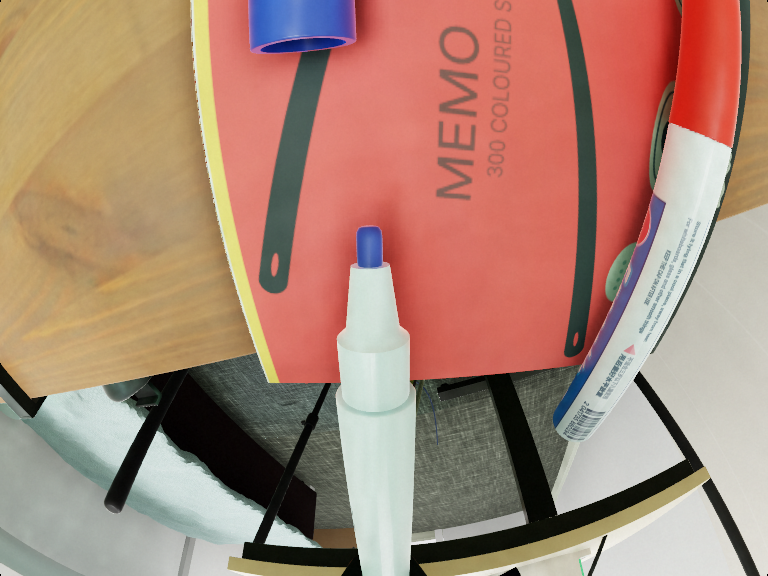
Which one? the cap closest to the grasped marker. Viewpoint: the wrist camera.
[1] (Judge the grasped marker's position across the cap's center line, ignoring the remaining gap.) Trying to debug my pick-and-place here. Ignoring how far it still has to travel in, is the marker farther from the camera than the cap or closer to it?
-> Closer
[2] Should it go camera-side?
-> No.
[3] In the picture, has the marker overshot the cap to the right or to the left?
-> It has overshot to the right.
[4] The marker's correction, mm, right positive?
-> -8.0 mm
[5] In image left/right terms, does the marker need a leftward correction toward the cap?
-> Yes
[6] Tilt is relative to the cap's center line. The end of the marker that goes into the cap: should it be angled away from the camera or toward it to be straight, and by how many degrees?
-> Toward the camera, 18°
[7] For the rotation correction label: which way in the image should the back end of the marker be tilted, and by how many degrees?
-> Right, 2°
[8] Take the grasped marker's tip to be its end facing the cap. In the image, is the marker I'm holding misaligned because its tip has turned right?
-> Yes
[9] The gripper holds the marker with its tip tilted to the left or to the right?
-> The tip is tilted to the right.
